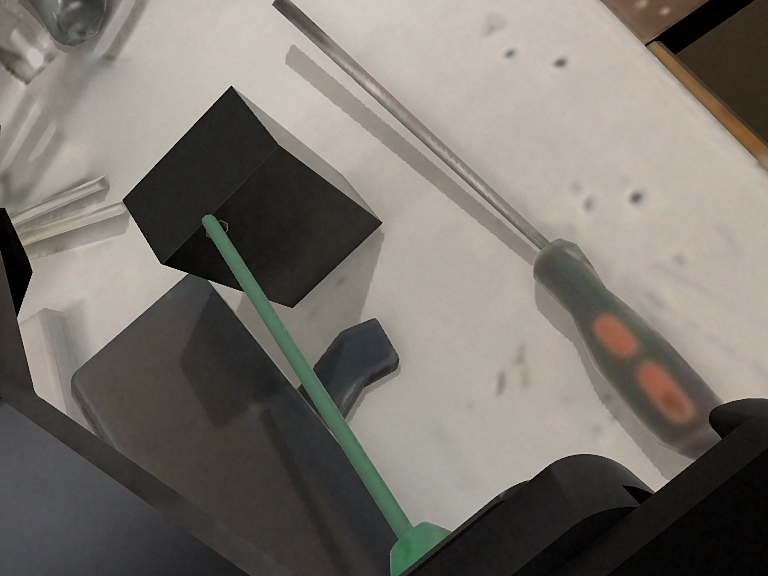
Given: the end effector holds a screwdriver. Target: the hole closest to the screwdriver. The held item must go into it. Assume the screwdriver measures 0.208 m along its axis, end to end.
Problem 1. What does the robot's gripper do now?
Tilt the screwdriver's back end 11 degrees further from the camera, pivoting on its leading end. Shift the screwdriver 10 mm further from the camera. Then slide it straight in.
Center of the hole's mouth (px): (217, 229)
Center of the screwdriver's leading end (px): (208, 220)
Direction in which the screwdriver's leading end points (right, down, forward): [-0.52, -0.64, 0.57]
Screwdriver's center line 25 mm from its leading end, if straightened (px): (244, 272)
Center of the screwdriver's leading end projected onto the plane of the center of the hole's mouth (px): (205, 215)
